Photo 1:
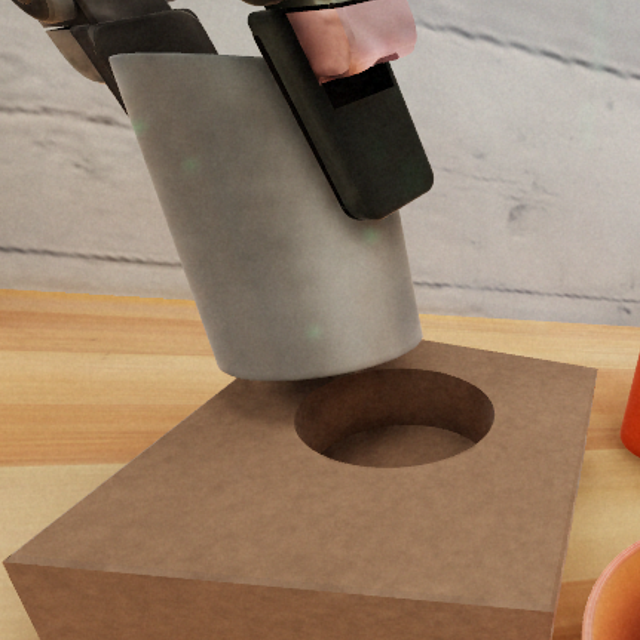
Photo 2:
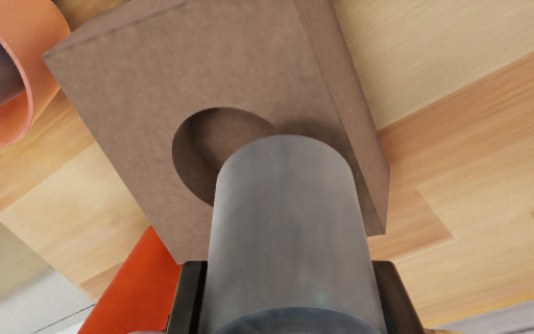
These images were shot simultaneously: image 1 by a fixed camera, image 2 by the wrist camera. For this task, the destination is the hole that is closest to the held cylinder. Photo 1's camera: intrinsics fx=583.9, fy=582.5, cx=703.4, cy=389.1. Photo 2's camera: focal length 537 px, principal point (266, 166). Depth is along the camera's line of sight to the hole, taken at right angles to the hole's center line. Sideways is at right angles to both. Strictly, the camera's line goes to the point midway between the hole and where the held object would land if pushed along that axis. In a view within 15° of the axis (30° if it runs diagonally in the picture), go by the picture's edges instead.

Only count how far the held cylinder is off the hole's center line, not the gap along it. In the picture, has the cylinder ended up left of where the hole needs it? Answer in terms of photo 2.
No
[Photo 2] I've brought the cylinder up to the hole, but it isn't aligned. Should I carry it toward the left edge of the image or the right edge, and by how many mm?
The left edge, 18 mm
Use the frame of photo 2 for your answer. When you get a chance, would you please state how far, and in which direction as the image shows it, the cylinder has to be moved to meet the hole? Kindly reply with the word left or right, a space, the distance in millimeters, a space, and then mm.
left 18 mm
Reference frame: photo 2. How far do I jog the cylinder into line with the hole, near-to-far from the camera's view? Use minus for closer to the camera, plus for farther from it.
+8 mm
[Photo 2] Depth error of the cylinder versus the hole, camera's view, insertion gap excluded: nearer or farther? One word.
nearer
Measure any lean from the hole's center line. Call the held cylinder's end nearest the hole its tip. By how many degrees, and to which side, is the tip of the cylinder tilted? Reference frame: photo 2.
13° to the left
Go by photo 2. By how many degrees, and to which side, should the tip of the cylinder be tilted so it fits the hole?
13° to the right
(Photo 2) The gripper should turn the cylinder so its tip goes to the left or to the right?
So the tip goes to the right.
